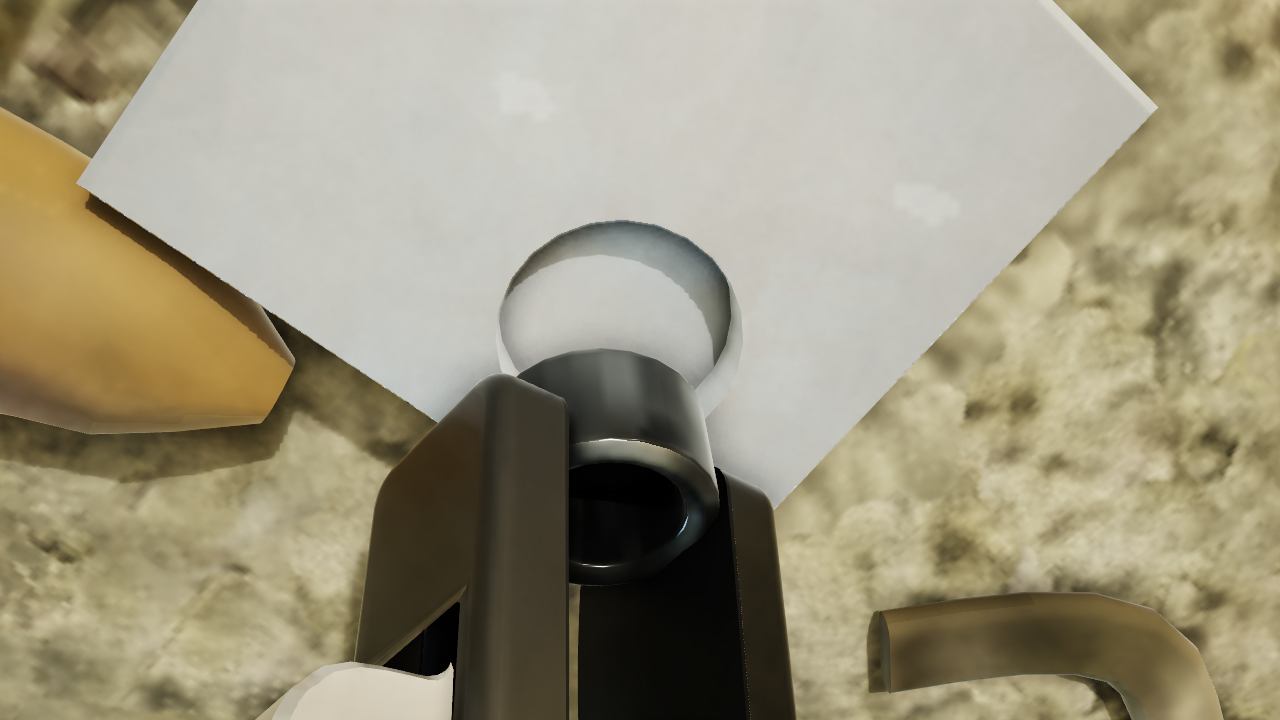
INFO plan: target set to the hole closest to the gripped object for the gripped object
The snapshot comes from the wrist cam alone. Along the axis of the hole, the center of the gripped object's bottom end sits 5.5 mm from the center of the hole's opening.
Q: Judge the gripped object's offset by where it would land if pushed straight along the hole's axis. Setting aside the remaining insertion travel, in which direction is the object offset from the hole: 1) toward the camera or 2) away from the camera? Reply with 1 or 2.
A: 2
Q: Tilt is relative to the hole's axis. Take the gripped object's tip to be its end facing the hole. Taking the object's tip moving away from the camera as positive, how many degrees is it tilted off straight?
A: -20.0°
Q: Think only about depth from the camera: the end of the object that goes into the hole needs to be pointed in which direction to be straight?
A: Away from the camera
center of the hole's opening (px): [621, 340]
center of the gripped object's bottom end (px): [597, 423]
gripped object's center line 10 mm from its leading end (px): [605, 506]
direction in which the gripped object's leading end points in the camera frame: [-0.10, -0.68, 0.73]
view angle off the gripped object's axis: 46.4°
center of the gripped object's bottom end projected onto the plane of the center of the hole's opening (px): [594, 398]
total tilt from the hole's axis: 20.0°
